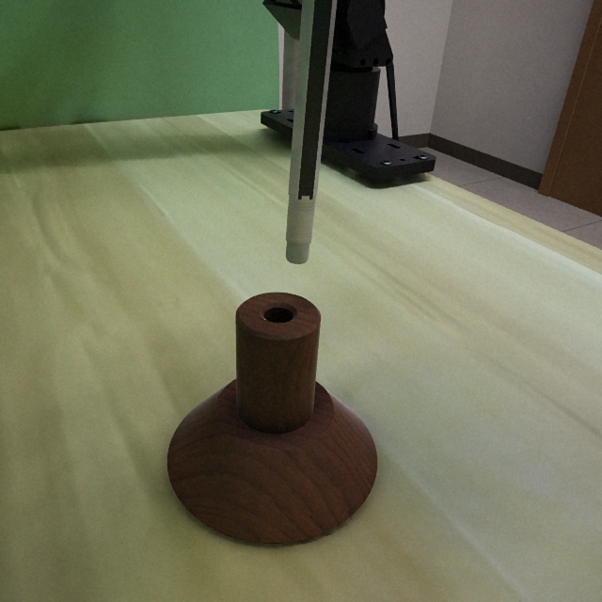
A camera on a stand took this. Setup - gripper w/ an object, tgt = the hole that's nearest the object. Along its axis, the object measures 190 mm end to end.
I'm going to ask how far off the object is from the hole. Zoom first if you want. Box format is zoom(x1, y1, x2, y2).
zoom(170, 110, 390, 330)
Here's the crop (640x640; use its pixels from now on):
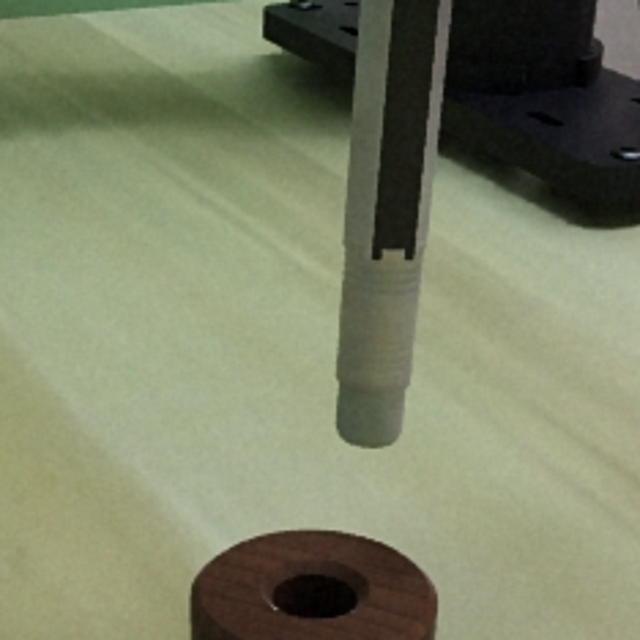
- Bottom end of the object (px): (367, 436)
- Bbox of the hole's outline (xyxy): [266, 562, 363, 615]
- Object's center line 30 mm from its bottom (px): (394, 139)
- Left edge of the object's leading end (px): (334, 434)
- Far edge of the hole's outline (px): (316, 562)
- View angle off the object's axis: 62°
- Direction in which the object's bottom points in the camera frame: [-0.08, 0.85, 0.53]
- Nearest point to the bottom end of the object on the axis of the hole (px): (320, 439)
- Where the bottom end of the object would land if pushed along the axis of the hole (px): (360, 584)
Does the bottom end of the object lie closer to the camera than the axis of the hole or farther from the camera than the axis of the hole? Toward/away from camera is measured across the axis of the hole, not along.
Farther
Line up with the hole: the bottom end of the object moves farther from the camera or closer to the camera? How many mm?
Closer, 1.1 mm
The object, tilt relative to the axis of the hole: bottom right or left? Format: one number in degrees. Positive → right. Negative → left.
-2
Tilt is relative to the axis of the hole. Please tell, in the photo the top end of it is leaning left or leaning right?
right
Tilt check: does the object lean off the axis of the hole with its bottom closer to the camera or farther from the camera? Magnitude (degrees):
0°
